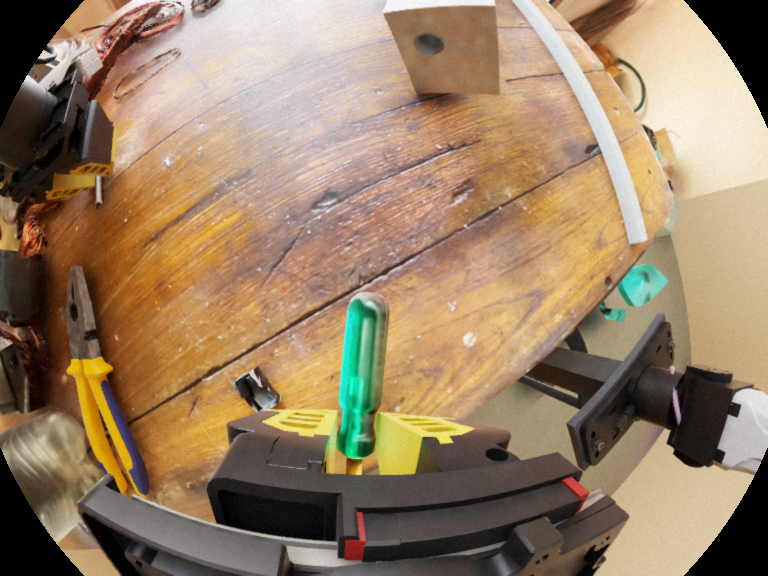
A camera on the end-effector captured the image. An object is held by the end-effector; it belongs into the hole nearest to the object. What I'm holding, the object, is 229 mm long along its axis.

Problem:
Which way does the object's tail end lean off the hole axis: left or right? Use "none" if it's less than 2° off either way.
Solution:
right
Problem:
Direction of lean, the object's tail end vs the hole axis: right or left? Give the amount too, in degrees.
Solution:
5° right
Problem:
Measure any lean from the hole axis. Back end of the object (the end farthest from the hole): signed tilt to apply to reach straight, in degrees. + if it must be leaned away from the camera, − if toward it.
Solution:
7°
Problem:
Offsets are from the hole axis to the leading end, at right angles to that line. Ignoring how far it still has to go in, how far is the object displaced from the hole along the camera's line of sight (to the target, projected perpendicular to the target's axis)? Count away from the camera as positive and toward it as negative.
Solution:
-8.3 mm
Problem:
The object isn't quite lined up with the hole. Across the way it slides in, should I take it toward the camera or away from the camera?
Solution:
away
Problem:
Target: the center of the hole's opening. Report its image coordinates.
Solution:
(428, 44)
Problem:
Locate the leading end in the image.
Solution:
(370, 293)
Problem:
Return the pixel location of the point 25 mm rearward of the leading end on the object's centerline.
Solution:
(364, 349)
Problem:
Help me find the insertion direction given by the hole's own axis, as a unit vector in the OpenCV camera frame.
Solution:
[0.19, -0.98, 0.05]
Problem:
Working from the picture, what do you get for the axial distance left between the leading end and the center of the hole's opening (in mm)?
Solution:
172.2
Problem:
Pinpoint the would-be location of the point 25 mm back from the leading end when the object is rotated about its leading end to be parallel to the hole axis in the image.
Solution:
(359, 348)
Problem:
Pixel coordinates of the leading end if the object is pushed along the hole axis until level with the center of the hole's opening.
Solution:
(425, 34)
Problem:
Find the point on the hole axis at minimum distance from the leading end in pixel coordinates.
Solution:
(378, 295)
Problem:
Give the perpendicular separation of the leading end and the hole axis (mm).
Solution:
9.1
